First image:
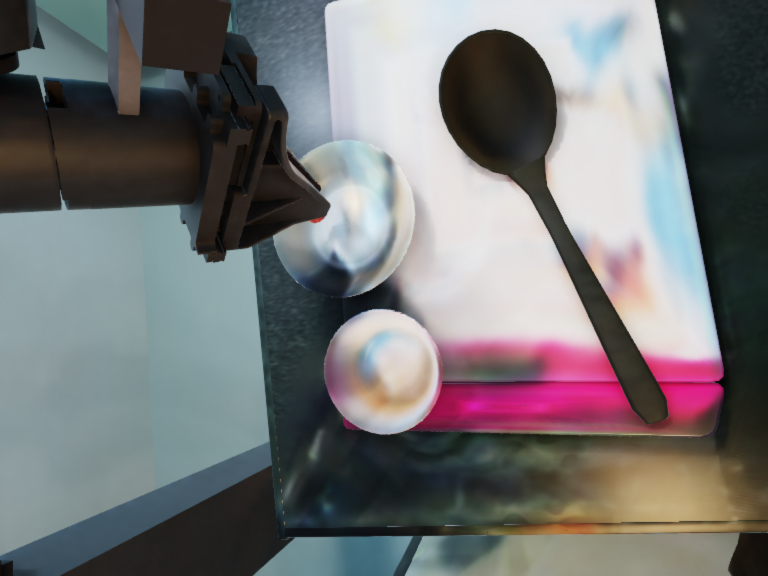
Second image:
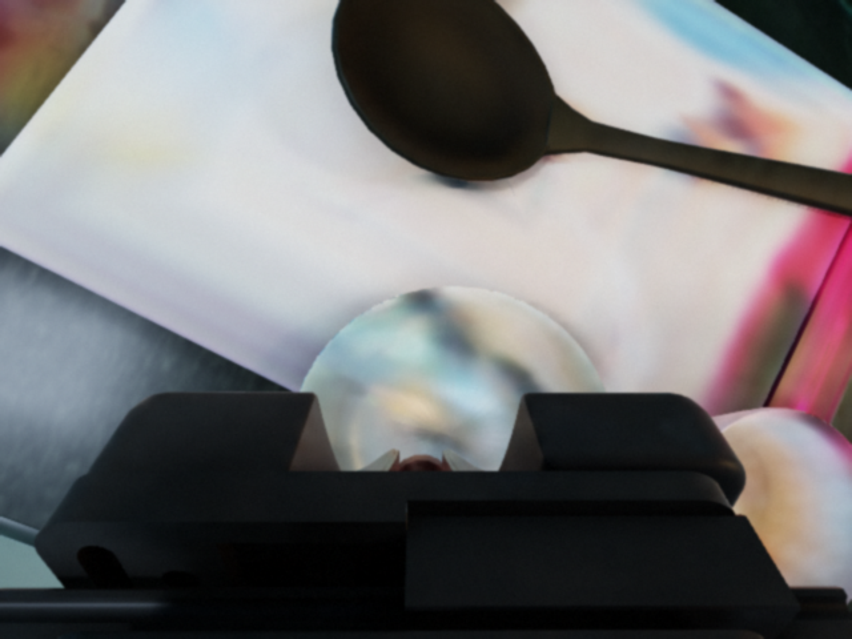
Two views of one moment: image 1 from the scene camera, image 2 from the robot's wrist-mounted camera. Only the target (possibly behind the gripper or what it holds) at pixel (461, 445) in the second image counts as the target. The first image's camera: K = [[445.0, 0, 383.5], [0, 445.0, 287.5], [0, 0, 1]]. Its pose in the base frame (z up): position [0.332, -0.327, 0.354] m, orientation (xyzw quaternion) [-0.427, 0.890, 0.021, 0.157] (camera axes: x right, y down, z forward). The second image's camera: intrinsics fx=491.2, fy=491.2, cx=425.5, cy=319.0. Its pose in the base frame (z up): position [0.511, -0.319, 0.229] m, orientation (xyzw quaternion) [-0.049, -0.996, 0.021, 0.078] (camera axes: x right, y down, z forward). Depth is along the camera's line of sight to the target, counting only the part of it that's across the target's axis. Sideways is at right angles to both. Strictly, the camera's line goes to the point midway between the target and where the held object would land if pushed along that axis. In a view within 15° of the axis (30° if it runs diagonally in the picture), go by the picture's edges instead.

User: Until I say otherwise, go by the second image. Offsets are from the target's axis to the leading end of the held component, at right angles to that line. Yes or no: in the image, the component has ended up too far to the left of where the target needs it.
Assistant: Yes
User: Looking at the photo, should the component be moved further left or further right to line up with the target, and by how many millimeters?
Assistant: Further right, 15.1 mm
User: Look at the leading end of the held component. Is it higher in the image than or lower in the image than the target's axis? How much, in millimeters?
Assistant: 12.0 mm lower
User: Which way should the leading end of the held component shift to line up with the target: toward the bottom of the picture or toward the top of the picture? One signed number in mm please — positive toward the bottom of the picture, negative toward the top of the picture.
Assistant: -12.0
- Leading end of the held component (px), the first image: [315, 209]
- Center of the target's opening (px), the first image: [340, 217]
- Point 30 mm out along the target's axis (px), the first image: [322, 206]
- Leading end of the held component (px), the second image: [420, 484]
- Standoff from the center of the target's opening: 3.1 mm
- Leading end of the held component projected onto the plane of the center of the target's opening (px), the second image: [418, 482]
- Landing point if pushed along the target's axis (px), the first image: [317, 210]
